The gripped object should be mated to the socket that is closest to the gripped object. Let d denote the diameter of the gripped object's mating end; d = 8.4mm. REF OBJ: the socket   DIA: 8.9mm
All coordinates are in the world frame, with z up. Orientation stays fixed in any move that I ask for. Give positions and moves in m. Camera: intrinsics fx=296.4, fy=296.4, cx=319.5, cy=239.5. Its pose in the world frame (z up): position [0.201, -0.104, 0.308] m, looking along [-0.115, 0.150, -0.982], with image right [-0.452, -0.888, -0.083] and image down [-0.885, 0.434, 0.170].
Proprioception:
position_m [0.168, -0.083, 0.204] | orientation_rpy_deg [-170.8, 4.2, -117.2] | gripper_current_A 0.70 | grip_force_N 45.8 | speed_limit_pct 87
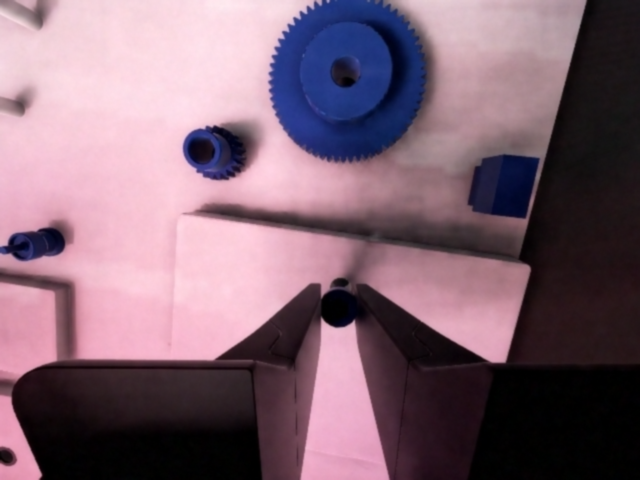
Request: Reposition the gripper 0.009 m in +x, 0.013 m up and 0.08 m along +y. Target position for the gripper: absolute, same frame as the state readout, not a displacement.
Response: [0.177, -0.003, 0.217]
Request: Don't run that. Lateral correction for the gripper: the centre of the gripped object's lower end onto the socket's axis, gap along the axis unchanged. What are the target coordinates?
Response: [0.170, -0.085, 0.204]
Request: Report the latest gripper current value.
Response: 0.70 A
